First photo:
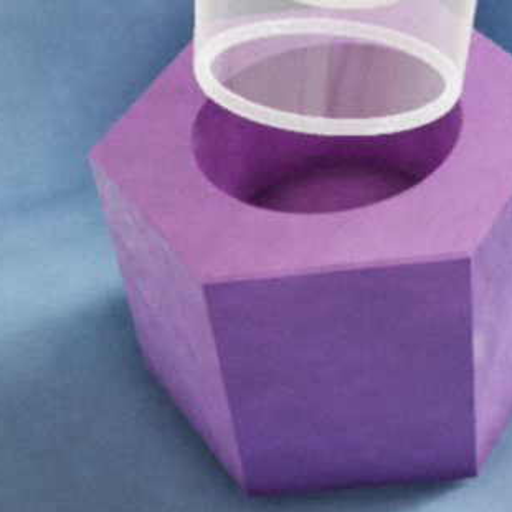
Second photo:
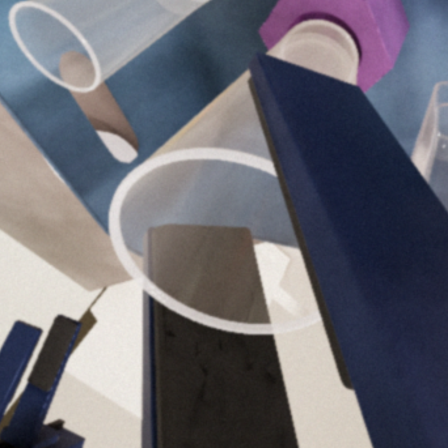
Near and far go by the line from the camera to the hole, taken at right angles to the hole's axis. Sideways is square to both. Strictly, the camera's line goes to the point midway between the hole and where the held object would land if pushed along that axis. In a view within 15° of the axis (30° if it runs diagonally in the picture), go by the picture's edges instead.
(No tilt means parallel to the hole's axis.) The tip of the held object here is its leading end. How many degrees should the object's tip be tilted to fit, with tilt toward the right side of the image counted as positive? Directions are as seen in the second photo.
4°
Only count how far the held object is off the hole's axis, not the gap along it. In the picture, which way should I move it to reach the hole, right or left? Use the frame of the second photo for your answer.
left
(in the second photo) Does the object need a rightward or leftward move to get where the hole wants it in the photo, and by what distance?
Leftward, 1 mm
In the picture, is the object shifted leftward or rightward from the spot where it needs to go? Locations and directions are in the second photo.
It's shifted rightward.
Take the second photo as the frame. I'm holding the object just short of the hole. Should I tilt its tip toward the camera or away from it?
Toward the camera.
